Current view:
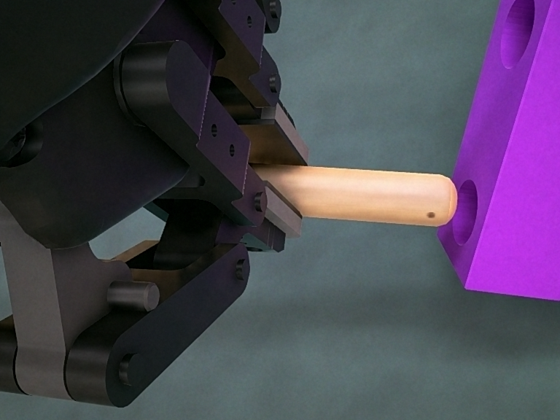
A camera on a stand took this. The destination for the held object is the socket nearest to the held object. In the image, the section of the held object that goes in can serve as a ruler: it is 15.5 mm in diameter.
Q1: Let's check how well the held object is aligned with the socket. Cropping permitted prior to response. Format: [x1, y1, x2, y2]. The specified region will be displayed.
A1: [250, 50, 560, 360]
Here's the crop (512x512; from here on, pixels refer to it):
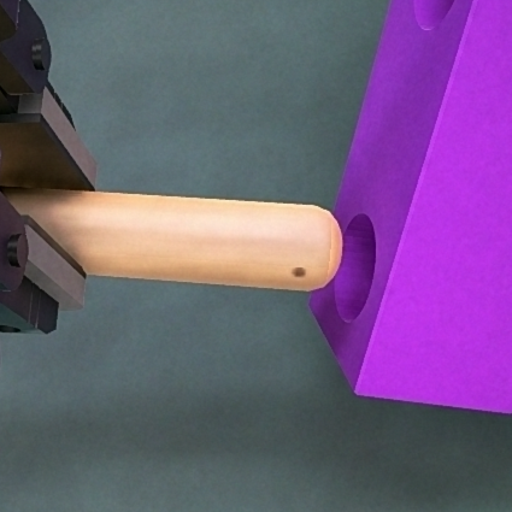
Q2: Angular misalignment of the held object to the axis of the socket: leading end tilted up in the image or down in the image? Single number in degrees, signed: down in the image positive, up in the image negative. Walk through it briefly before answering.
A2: Leading end at x=340, y=250
50 mm back along its center line: x=65, y=231
If it were straight, that would be at x=65, y=214
The difference has a component of 16.8 px down in the image
At about 5.51 px/mm, that's 16.8 / 5.51 = 3.0 mm
Its back end leans asin(3.0 / 50) = 3° that way, so its leading end points up in the image
=> -3
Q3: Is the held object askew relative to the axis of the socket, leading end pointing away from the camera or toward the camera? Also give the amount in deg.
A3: toward, 12°
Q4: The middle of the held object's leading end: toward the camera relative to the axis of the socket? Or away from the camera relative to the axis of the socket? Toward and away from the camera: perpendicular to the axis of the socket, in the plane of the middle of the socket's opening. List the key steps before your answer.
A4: Leading end at x=340, y=250, socket at x=354, y=267
Gap along the axis ≈ 6.0 mm
Pushed straight in, it lands at x=372, y=254
Its miss has a component of 16.6 px toward the camera
Scale that way ≈ 1.97 px/mm
Offset = 16.6 / 1.97 = 8.4 mm
=> toward
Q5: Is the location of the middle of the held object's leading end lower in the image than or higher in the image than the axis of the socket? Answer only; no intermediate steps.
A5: higher
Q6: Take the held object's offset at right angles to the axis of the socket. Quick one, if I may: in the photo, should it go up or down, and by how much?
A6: Down, 2.8 mm
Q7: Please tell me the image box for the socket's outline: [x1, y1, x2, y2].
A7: [334, 213, 376, 322]
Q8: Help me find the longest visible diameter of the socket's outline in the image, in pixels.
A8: 110 px
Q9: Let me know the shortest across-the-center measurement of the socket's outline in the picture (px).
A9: 39 px
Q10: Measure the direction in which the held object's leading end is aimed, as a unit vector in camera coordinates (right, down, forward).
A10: [0.99, 0.07, -0.14]
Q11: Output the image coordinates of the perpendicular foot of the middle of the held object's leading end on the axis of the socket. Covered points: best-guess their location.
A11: x=322, y=263
